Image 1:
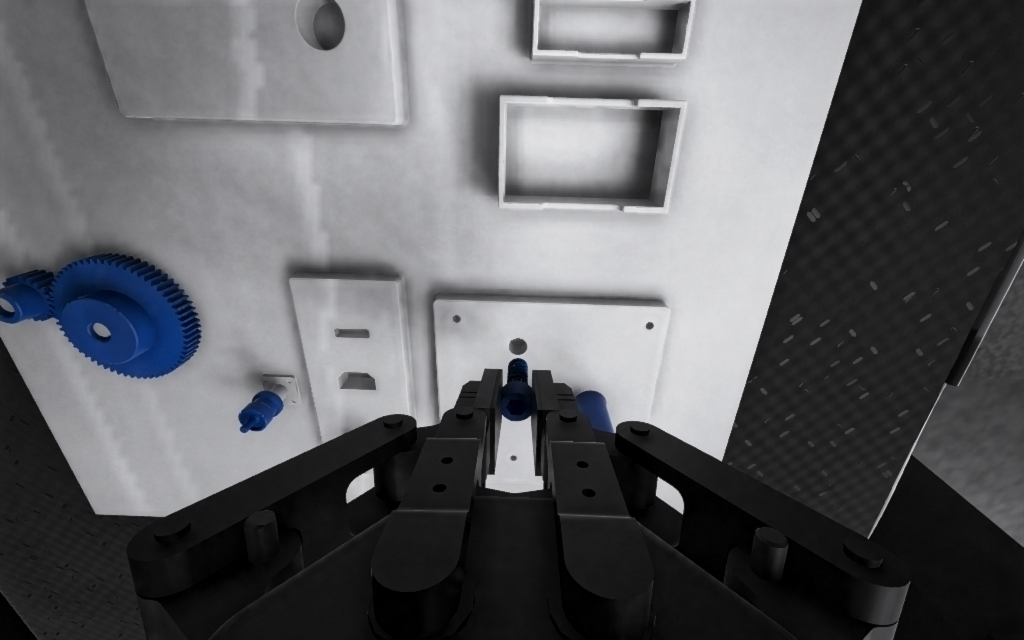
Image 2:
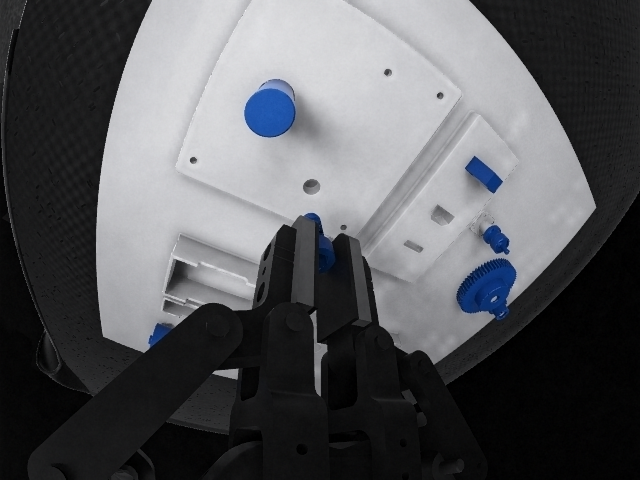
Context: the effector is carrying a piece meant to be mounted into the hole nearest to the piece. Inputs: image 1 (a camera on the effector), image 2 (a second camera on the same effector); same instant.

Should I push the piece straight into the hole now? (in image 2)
Not yet. Move the piece 2.8 mm right and 3.4 mm towards the camera. Then slide it straight in.
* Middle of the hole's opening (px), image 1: (517, 346)
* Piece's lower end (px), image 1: (517, 366)
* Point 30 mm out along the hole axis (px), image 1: (517, 380)
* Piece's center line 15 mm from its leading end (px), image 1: (517, 386)
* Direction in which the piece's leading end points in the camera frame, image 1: [0.03, -0.43, 0.90]
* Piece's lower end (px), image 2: (311, 220)
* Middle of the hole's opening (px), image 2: (311, 187)
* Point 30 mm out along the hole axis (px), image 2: (317, 218)
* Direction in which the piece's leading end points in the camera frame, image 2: [-0.12, -0.59, 0.80]
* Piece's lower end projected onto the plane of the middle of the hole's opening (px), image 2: (307, 193)
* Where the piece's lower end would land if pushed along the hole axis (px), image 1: (518, 338)
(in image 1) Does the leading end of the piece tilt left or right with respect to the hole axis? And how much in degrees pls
0°
